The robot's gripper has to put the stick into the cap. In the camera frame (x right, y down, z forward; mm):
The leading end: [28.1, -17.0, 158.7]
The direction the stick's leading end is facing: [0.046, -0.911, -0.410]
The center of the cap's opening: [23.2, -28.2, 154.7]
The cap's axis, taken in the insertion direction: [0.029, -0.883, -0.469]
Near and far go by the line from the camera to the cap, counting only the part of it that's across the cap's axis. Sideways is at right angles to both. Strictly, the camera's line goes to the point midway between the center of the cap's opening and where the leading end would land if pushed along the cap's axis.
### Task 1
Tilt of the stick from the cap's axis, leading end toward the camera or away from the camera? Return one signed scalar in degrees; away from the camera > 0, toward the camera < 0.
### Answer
3.8

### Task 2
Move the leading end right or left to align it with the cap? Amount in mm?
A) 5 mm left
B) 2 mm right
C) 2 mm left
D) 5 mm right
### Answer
A

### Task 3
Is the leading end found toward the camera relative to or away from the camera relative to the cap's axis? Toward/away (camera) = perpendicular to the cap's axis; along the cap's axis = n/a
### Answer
toward
